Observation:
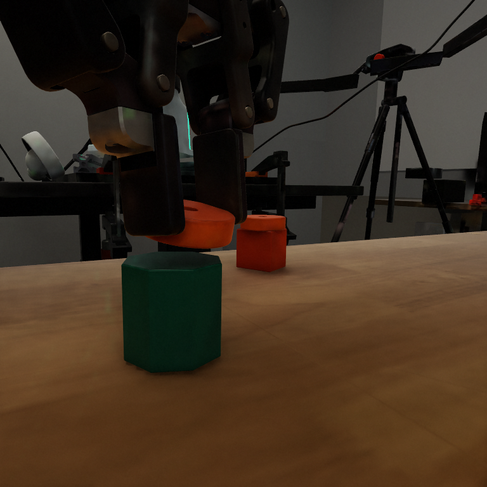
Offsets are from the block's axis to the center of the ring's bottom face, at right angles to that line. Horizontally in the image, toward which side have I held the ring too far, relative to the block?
The right.

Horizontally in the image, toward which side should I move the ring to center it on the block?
The left.

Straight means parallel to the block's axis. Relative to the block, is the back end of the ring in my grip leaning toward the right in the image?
Yes

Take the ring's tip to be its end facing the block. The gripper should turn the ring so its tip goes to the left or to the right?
So the tip goes to the right.

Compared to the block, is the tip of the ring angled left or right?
Left.

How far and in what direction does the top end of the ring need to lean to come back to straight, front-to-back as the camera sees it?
8° away from the camera

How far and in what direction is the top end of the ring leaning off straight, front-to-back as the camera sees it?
8° toward the camera
